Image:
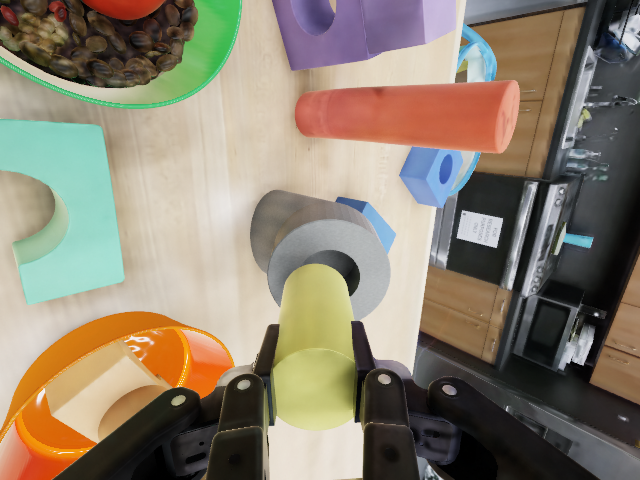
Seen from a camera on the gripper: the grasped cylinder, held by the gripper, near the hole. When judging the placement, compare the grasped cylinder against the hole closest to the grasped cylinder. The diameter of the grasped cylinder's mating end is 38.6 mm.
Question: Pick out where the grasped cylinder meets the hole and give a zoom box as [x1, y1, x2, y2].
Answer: [180, 200, 430, 450]
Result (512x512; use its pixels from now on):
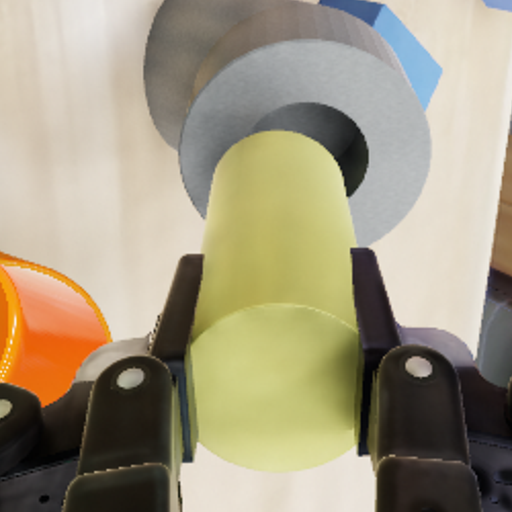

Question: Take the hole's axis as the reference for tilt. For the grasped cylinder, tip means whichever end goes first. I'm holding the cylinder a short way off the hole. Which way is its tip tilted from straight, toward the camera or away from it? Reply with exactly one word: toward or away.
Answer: away

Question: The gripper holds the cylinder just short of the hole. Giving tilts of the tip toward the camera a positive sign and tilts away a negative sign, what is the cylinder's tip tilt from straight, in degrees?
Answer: -2.9°

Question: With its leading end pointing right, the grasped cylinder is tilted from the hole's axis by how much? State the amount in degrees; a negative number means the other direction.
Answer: 0.1

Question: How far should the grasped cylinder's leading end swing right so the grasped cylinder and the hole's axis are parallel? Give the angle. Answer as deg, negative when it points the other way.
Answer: -0.1

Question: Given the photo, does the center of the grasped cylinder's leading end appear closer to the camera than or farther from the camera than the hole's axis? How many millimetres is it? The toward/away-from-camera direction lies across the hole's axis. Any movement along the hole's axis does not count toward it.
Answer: 0.5 mm farther

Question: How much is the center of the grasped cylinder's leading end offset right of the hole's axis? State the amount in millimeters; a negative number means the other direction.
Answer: -8.6

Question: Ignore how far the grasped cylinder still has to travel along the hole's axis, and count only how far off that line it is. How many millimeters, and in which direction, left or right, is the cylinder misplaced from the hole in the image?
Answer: 8.6 mm, left
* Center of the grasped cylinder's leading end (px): [278, 190]
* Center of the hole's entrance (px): [305, 160]
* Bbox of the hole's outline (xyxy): [242, 102, 368, 213]
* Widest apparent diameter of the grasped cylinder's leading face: 131 px
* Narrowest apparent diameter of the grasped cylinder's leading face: 117 px
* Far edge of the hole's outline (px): [307, 214]
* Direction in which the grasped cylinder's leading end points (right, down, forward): [-0.01, -0.34, 0.94]
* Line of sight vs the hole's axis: 29.6°
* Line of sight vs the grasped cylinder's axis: 29.2°
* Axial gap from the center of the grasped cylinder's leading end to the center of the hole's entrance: 15.9 mm
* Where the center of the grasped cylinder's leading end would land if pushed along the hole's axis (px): [277, 163]
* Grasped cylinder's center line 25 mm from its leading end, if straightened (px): [278, 243]
